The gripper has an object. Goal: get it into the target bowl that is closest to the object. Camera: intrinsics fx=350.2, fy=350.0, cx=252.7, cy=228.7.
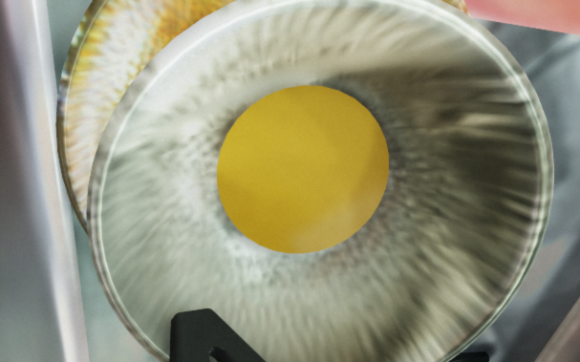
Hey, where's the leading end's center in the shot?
(293, 189)

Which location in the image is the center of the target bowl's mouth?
(284, 170)

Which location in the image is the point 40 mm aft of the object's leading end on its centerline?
(312, 235)

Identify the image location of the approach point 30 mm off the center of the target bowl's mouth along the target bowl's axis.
(303, 200)

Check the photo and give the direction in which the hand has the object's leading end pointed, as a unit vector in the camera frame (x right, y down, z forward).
[-0.03, -0.42, 0.91]

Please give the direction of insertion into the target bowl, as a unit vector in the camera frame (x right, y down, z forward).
[-0.14, -0.48, 0.87]

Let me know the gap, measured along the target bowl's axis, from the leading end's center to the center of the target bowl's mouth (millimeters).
15.0 mm

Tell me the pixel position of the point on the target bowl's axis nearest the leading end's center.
(292, 184)

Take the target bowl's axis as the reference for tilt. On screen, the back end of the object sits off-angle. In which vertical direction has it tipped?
Up

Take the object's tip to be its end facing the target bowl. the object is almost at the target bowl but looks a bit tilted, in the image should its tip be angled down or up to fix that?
its tip should be angled up.

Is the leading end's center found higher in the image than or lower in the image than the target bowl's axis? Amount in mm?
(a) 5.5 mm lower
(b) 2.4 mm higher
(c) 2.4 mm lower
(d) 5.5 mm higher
c

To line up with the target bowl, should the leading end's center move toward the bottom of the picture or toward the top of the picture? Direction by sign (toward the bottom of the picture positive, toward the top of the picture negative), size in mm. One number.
-2.4

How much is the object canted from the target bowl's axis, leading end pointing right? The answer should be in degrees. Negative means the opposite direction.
+6

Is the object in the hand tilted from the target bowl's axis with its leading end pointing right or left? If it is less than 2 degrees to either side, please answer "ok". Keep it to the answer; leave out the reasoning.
Right

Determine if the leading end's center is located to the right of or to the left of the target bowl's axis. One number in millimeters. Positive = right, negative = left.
+0.3
